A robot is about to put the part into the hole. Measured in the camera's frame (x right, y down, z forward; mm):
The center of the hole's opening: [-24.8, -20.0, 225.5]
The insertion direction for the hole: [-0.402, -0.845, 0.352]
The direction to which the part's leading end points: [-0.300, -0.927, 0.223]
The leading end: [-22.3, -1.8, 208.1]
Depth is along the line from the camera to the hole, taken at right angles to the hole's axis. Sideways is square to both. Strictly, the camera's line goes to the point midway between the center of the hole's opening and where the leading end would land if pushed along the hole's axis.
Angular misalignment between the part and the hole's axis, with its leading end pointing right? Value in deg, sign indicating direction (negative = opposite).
7
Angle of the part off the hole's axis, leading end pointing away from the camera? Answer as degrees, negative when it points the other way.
-8
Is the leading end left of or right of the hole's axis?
Left
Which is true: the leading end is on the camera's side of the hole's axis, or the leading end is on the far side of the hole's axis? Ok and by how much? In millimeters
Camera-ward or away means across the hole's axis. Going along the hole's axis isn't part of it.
Camera's side, 10 mm
